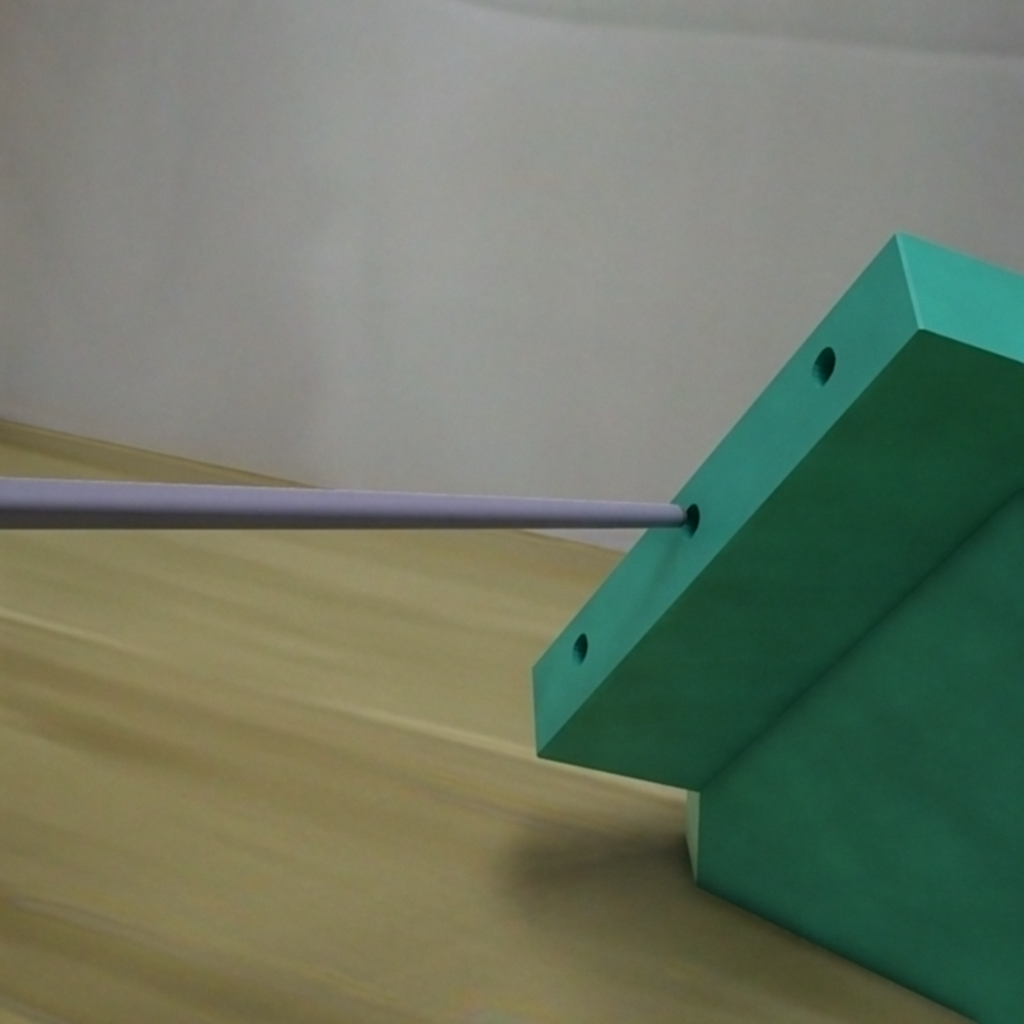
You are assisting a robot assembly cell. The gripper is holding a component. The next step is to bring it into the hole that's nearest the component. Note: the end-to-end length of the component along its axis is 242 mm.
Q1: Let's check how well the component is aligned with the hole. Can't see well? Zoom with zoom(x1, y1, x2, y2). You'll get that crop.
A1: zoom(540, 390, 730, 580)
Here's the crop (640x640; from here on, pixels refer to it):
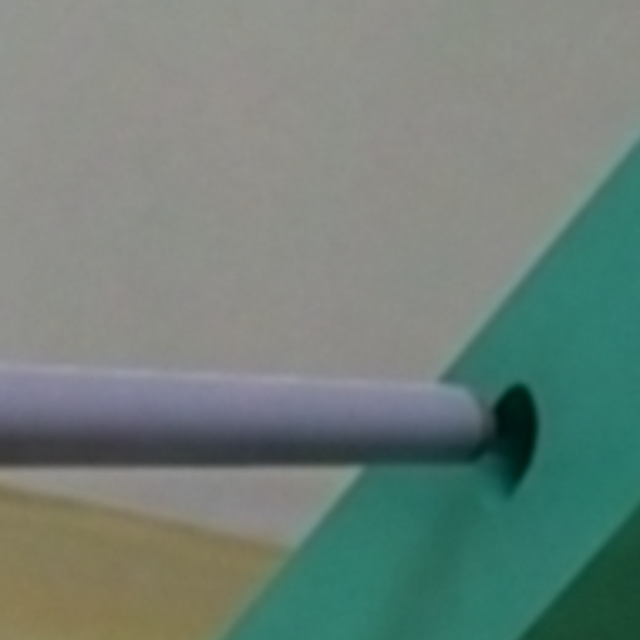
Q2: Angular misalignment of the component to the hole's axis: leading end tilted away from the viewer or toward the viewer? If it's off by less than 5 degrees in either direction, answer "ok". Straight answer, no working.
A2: away
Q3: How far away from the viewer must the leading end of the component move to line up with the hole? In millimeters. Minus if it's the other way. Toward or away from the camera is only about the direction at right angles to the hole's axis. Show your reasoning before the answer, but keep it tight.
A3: Leading end at (470, 426), hole at (505, 446)
Gap along the axis ≈ 2.1 mm
Pushed straight in, it lands at (506, 436)
Its miss has a component of 2.1 px away from the viewer
Scale that way ≈ 8.59 px/mm
Offset = 2.1 / 8.59 = 0.2 mm
Answer: -0.2
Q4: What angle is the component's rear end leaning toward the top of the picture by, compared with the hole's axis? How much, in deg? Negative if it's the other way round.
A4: -10
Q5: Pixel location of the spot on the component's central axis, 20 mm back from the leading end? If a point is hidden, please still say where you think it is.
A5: (179, 420)
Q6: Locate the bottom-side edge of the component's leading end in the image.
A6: (465, 465)
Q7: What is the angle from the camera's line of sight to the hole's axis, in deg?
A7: 64
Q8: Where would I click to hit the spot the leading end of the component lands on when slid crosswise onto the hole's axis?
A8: (469, 436)
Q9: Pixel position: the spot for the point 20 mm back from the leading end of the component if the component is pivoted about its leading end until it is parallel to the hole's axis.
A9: (123, 330)
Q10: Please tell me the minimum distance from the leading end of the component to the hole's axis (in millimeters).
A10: 0.6
